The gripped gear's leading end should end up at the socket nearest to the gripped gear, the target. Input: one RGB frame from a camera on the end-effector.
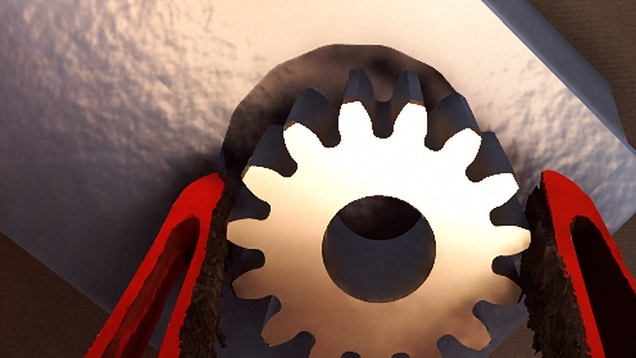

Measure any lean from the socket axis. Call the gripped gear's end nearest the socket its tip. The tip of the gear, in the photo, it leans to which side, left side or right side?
right
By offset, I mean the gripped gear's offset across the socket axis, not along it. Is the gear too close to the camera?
No.
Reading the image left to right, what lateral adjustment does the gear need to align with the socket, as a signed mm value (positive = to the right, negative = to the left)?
-3 mm
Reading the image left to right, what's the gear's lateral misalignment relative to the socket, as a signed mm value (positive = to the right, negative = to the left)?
+3 mm
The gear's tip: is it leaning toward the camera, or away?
away
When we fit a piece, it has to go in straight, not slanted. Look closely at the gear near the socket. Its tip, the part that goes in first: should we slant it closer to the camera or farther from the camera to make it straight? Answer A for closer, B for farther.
A
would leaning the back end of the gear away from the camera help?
yes
